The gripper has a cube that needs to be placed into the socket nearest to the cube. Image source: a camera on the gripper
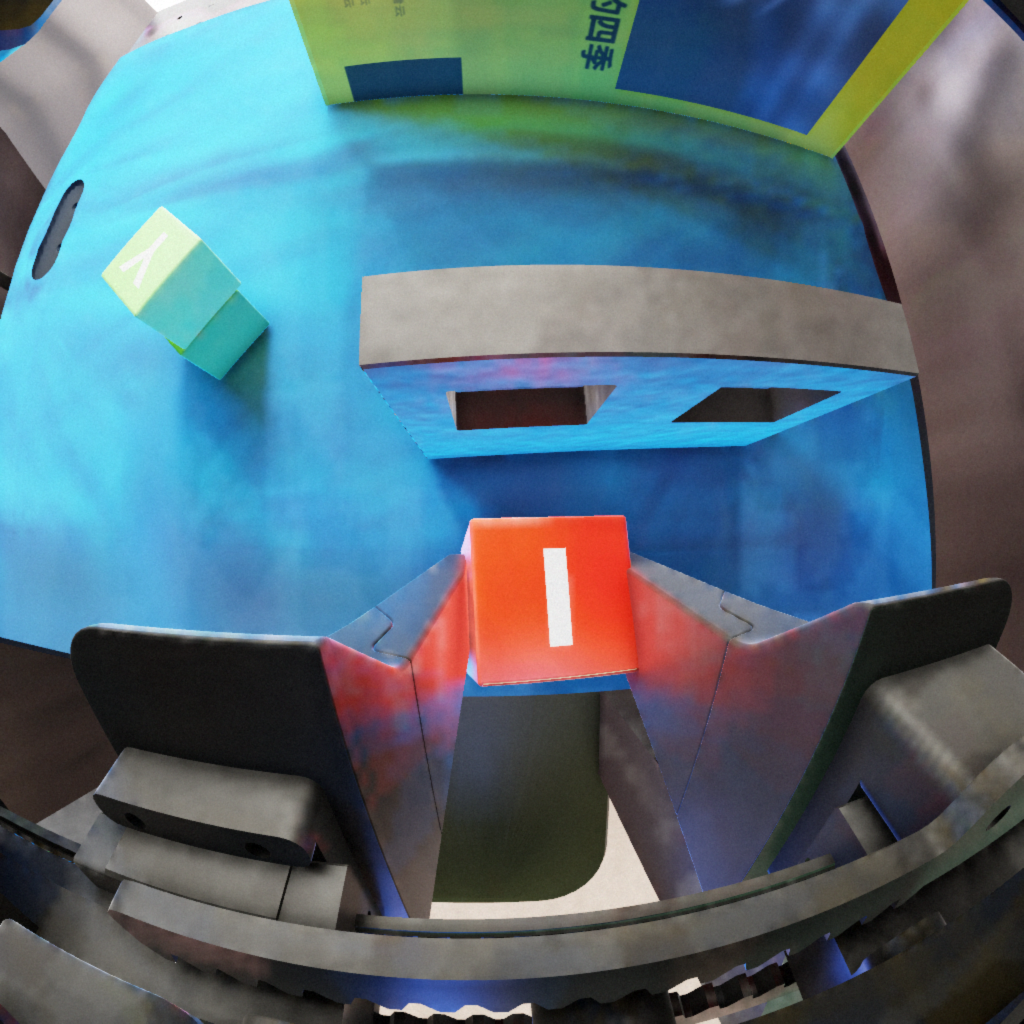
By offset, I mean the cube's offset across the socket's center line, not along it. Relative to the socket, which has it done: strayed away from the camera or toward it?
toward

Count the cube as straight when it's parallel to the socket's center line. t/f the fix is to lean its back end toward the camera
false

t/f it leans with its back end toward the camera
true
